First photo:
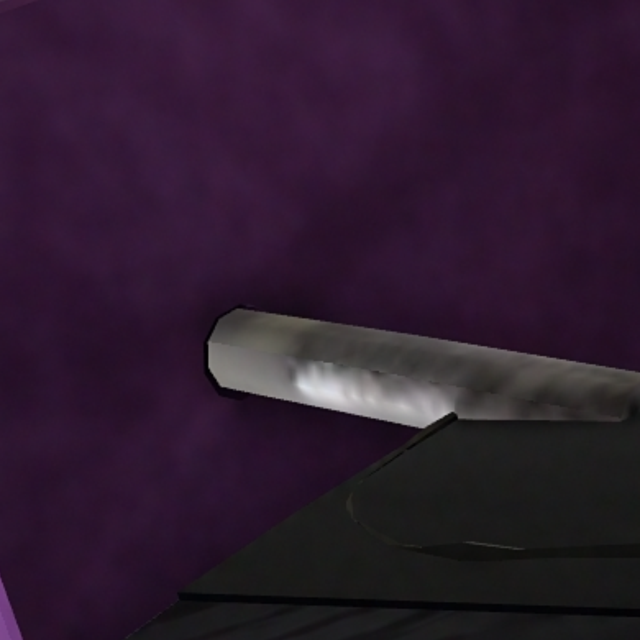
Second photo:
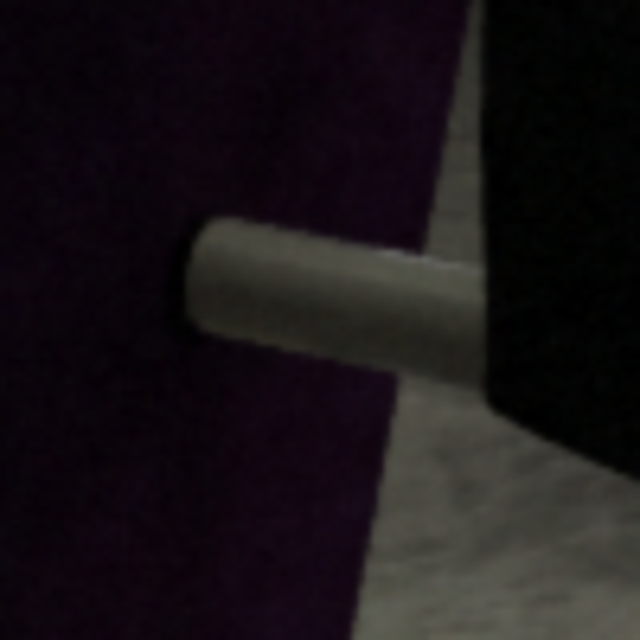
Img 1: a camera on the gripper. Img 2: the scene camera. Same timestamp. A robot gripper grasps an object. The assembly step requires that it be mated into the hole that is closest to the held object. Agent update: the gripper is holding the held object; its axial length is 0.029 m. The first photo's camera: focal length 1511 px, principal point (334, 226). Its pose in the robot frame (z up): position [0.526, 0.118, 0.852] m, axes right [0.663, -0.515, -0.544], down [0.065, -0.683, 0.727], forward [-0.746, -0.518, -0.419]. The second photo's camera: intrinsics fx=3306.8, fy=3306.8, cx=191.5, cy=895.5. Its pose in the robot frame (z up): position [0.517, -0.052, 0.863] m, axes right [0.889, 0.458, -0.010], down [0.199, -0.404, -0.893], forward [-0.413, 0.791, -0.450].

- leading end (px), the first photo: (238, 349)
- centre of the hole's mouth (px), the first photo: (241, 352)
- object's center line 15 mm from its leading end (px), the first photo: (424, 385)
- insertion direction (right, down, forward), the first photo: [-0.66, -0.07, 0.75]
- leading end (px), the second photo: (213, 274)
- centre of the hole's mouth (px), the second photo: (198, 282)
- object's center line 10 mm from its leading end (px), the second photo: (426, 314)
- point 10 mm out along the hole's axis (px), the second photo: (415, 312)
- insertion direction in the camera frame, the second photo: [-0.89, -0.20, 0.41]
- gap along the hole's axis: 0 mm
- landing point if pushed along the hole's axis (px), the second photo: (205, 273)
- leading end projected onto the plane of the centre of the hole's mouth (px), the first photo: (233, 348)

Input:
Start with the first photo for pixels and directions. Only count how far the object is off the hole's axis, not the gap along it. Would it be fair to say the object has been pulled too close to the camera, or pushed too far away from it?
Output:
pulled

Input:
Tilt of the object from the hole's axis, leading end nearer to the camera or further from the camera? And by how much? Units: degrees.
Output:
nearer, 3°

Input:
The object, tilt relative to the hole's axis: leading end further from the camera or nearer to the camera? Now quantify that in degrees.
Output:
nearer, 3°

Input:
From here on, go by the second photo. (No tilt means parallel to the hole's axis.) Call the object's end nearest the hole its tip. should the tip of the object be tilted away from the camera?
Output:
no

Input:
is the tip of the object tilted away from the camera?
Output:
yes

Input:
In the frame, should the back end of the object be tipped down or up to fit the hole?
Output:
up

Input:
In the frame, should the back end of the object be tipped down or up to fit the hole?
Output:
up
